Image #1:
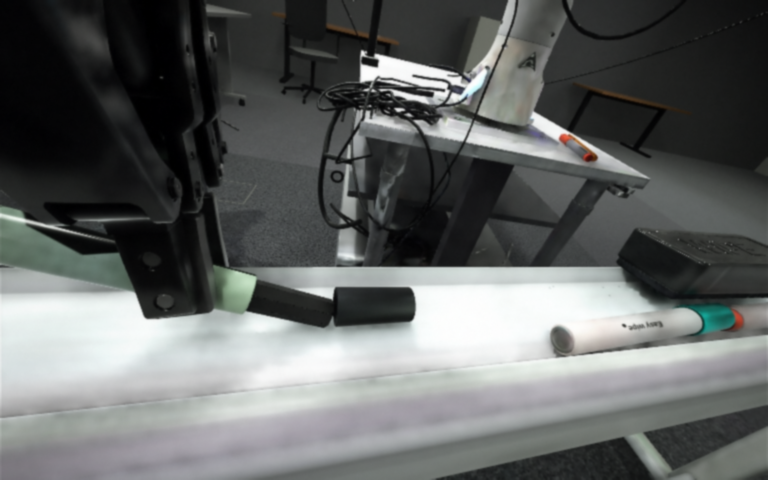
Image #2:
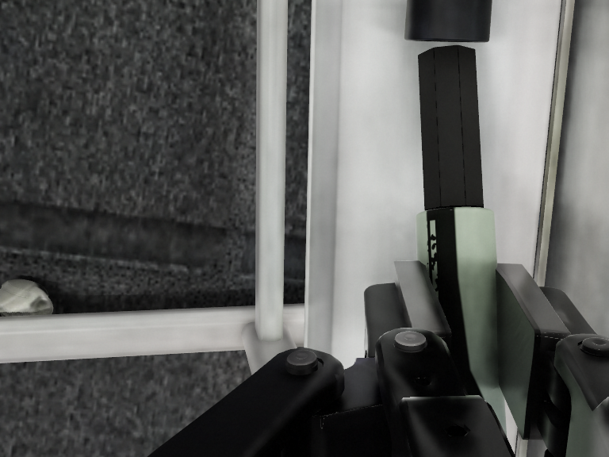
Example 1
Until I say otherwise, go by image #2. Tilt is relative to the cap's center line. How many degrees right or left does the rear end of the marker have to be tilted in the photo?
7° left.

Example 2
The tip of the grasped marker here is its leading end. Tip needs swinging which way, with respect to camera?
Toward the camera.

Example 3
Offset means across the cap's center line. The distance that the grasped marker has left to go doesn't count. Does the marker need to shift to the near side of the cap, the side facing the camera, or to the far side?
near

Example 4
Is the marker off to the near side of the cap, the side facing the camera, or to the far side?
far
